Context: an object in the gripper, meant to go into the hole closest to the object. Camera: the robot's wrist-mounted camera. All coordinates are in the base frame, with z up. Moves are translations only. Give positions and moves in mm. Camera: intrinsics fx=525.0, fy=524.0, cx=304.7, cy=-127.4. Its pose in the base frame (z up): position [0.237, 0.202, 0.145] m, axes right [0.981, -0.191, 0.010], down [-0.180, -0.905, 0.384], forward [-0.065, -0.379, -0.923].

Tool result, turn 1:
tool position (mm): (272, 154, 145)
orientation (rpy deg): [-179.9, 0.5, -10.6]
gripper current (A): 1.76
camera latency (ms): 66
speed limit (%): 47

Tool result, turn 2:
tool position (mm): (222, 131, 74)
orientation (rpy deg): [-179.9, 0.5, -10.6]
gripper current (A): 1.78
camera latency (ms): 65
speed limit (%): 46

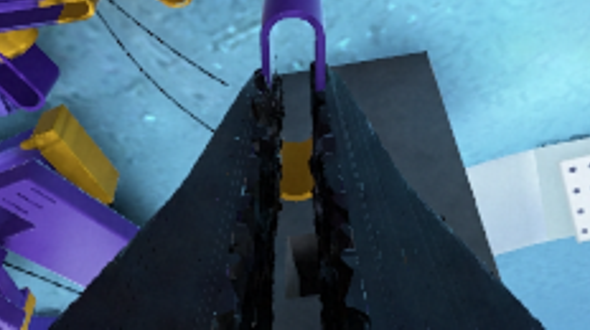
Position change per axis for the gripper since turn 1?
(-50, -23, -71)
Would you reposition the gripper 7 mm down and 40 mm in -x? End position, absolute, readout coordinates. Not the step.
(182, 131, 67)
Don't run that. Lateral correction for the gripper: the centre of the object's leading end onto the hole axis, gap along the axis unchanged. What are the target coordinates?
(219, 131, 71)
